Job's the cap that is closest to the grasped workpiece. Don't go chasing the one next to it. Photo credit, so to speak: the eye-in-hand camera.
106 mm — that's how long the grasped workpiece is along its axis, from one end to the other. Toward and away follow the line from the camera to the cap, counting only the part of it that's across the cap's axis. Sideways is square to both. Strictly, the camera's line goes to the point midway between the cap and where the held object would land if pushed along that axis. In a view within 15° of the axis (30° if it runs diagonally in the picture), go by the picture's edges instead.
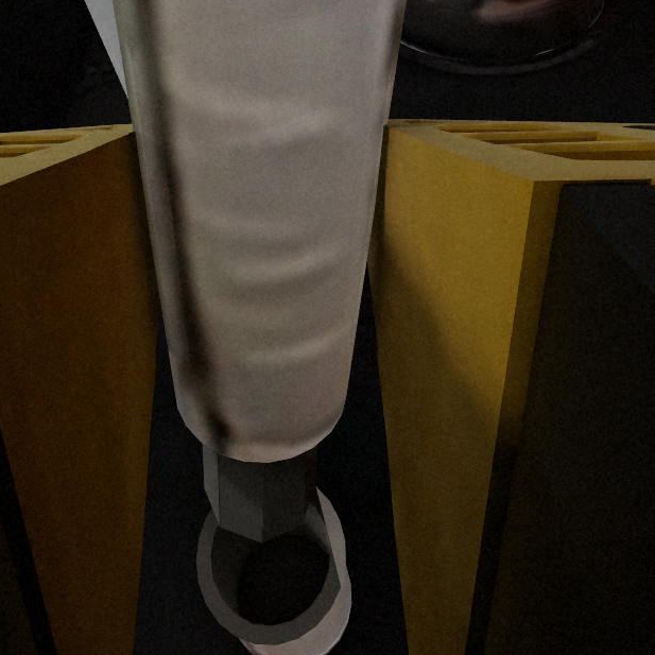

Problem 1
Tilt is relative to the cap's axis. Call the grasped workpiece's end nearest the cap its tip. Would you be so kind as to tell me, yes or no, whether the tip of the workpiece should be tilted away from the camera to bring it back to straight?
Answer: Yes

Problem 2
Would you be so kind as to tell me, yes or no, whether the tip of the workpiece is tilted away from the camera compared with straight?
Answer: No

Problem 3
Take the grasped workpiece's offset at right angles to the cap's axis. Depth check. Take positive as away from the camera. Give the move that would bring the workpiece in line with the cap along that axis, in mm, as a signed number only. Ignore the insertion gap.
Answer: -6.8

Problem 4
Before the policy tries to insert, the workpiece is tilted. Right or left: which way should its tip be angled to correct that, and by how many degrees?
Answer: Right, 13 degrees

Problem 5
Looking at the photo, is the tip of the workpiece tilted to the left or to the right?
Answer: To the left.

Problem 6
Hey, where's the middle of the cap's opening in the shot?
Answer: (270, 551)

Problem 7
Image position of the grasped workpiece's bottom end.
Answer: (259, 486)

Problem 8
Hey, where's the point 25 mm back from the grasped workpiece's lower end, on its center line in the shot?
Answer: (260, 374)

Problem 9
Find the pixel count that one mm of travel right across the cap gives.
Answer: 6.6

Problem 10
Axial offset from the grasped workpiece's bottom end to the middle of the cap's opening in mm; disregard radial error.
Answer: 6.5 mm

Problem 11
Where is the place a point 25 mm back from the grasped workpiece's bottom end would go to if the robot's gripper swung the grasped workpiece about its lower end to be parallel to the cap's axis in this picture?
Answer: (231, 415)

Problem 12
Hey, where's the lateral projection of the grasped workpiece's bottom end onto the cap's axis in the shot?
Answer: (264, 537)
